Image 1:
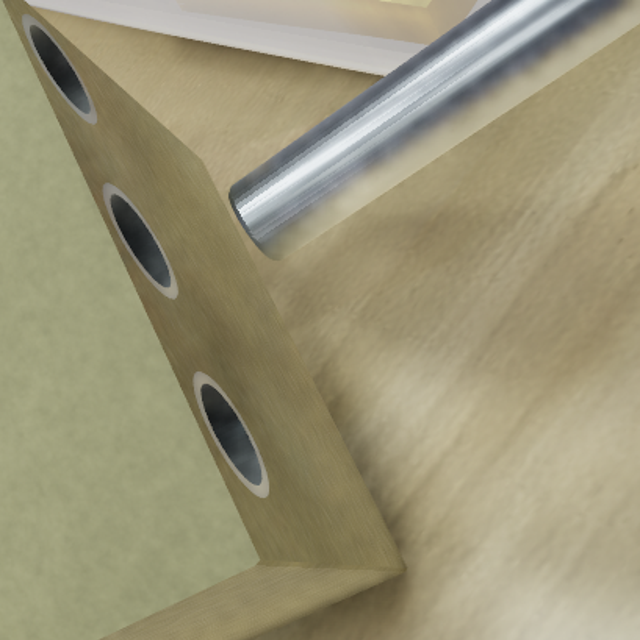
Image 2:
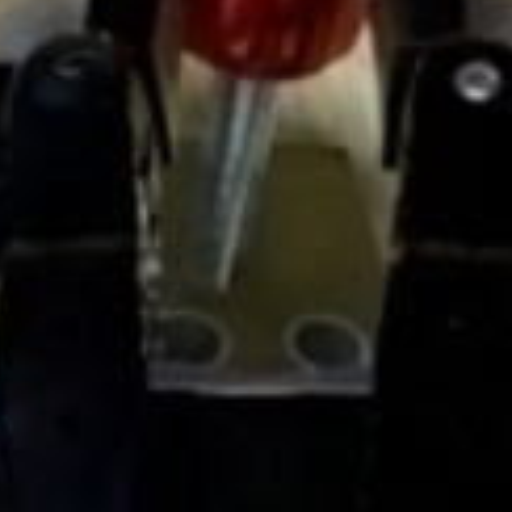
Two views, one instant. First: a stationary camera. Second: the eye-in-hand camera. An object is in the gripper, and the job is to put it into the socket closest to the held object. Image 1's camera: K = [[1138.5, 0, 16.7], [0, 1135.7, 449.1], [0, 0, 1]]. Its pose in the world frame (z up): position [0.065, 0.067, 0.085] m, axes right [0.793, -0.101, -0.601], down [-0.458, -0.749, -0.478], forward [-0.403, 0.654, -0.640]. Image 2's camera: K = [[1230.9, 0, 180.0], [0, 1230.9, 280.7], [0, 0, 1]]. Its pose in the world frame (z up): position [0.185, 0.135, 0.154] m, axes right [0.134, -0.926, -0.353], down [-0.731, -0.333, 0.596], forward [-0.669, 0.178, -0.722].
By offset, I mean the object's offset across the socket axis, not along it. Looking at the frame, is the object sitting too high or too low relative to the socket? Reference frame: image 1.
Too low
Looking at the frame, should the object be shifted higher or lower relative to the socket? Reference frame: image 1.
Higher
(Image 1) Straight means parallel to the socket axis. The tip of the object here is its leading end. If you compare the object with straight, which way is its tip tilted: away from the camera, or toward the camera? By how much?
Away from the camera, 3.1 degrees
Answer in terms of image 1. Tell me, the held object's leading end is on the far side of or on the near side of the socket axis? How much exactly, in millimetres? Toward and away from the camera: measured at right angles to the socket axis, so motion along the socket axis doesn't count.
Far side, 4.2 mm
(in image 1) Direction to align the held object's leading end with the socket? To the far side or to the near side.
Near side
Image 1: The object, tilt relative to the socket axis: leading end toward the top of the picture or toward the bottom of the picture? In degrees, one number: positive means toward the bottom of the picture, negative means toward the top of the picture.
3.2
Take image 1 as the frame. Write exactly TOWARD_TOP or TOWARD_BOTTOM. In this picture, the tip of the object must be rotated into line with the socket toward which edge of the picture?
TOWARD_TOP
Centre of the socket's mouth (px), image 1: x=141, y=240
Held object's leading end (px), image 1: x=252, y=226
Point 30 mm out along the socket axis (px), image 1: x=384, y=86
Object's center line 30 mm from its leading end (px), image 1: x=499, y=56
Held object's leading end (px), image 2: x=210, y=272
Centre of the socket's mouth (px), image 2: x=187, y=340
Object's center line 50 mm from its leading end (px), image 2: x=256, y=31
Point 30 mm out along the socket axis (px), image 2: x=214, y=207
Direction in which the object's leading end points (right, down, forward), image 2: [-0.11, 0.68, 0.72]
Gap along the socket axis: 10.8 mm
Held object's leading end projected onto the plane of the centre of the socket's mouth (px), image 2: x=201, y=317
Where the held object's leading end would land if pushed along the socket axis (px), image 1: x=171, y=275
